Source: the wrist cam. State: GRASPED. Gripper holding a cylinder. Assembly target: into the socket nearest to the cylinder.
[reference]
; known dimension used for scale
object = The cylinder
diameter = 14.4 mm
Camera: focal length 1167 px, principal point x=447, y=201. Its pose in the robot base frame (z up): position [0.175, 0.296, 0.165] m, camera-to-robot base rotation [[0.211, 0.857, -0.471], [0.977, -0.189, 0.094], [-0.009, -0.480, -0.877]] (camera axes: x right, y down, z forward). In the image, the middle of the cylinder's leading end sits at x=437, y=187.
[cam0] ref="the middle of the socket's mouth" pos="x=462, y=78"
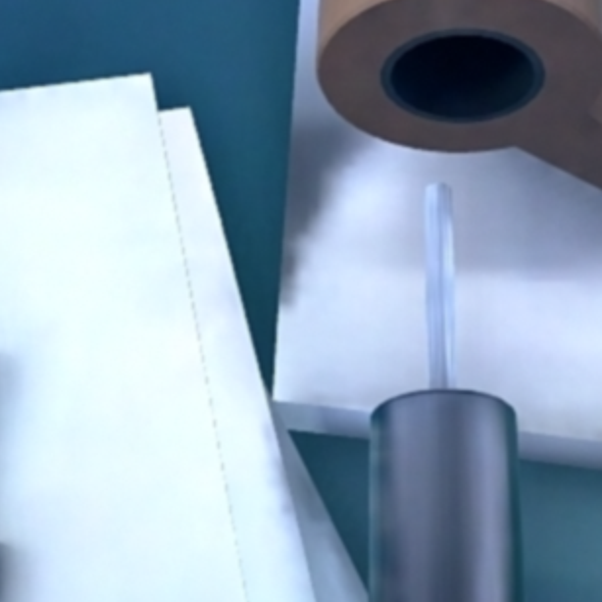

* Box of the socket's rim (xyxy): [390, 35, 535, 117]
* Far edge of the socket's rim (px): x=462, y=117
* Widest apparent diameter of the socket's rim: 145 px
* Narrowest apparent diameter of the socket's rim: 83 px
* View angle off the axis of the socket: 55°
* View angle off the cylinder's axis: 58°
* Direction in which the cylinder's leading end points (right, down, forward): [-0.02, -0.86, 0.51]
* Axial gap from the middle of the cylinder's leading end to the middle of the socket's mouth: 1.12 cm
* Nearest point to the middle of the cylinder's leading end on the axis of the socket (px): x=464, y=164
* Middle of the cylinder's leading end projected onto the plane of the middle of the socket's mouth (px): x=437, y=103
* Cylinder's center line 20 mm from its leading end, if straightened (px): x=439, y=356
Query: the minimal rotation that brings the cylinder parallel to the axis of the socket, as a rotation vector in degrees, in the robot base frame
[0, 2, -1]
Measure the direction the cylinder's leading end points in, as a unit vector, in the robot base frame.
[-0.98, 0.19, -0.04]
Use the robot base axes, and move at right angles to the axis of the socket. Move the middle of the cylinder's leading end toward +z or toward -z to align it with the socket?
+z
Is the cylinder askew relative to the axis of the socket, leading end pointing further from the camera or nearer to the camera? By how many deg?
2° further
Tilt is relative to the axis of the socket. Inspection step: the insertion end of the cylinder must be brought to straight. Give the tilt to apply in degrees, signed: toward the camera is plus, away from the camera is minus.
2°
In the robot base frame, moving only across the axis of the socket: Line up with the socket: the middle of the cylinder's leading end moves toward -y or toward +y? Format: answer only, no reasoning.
+y
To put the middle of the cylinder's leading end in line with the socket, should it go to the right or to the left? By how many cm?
0.30 cm right
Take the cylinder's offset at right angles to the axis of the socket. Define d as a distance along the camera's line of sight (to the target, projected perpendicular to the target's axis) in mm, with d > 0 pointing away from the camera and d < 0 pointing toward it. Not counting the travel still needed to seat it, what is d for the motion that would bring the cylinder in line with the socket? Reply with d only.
-4.9
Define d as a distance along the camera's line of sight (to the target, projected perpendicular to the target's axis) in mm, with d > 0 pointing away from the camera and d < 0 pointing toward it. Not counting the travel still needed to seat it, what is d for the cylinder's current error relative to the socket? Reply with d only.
4.9
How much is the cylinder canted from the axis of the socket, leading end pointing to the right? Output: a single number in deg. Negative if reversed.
-1
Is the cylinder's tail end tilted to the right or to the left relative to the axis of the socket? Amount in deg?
1° right
